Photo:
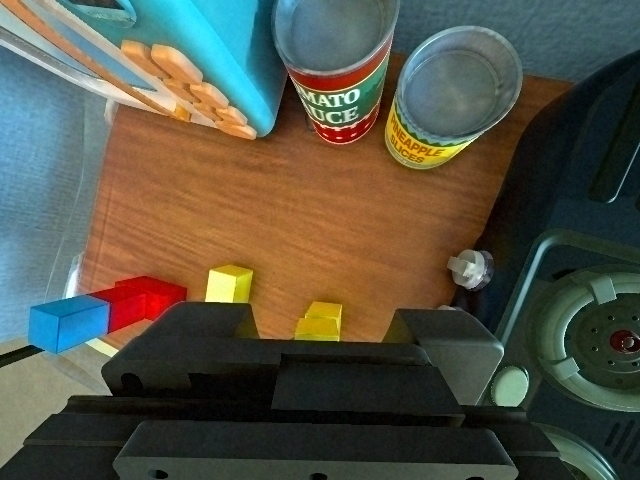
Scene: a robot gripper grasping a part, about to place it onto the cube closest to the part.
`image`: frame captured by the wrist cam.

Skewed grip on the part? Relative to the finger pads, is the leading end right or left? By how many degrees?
Hard to tell from this view: probably between 27° left and 4° right. A closer look or another angle would help.
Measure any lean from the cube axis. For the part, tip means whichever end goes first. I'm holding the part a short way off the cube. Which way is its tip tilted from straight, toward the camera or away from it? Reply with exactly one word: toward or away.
away
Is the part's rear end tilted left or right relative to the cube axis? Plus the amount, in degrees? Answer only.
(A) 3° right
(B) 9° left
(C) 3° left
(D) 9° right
D
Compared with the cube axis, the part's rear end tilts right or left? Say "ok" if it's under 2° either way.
right
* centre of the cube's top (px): (321, 332)
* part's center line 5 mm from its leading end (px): (316, 339)
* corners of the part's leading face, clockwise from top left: (298, 317), (336, 319), (334, 354), (296, 353)
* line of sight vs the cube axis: 30°
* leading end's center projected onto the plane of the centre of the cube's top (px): (318, 332)
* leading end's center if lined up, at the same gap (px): (319, 336)
